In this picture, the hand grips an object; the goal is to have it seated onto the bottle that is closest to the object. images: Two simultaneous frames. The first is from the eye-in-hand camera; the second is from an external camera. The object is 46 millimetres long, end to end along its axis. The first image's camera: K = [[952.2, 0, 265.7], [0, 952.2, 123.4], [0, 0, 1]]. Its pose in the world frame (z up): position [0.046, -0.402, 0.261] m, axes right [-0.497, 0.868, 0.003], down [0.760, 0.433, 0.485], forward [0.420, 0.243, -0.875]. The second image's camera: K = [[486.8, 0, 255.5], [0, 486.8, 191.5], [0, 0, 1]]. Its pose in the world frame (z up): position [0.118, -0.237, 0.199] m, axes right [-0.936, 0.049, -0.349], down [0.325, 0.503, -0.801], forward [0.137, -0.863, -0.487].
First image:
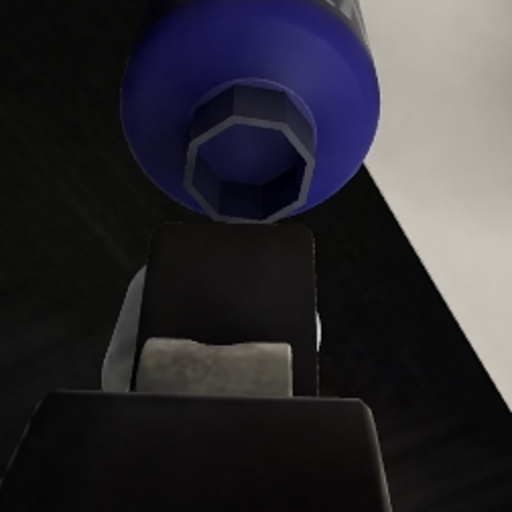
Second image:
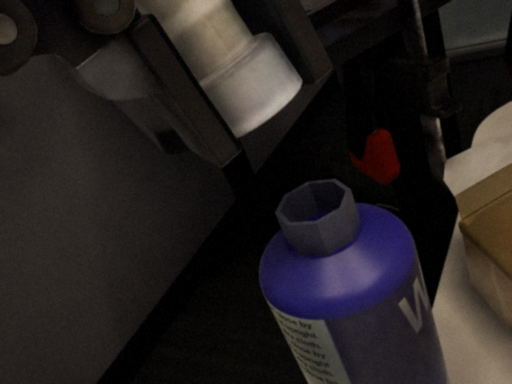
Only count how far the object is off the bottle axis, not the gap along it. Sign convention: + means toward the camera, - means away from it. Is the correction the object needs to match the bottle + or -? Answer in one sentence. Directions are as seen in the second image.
The correction is +.
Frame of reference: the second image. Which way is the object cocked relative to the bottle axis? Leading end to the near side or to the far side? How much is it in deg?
5° to the near side
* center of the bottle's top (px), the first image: (248, 173)
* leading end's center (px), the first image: (223, 317)
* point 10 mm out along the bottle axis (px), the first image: (248, 205)
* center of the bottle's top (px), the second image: (312, 201)
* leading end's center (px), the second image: (256, 110)
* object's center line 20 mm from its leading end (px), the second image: (212, 47)
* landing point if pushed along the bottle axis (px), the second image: (294, 205)
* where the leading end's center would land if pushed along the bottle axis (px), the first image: (229, 194)
